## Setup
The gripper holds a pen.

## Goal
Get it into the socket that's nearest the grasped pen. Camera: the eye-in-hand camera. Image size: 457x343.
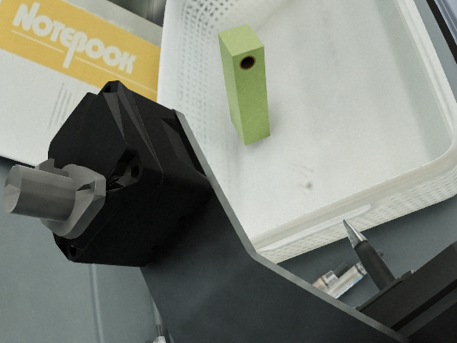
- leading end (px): (344, 219)
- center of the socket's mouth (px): (247, 62)
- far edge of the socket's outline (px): (250, 67)
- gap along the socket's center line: 124.2 mm
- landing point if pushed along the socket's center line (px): (244, 67)

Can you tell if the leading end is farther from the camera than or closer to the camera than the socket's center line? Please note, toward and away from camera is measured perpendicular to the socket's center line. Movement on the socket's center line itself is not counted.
farther

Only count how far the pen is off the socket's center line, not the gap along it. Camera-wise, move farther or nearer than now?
Nearer

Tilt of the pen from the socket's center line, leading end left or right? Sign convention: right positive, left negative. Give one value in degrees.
0

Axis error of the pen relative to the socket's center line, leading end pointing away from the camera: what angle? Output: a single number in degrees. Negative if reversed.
-1
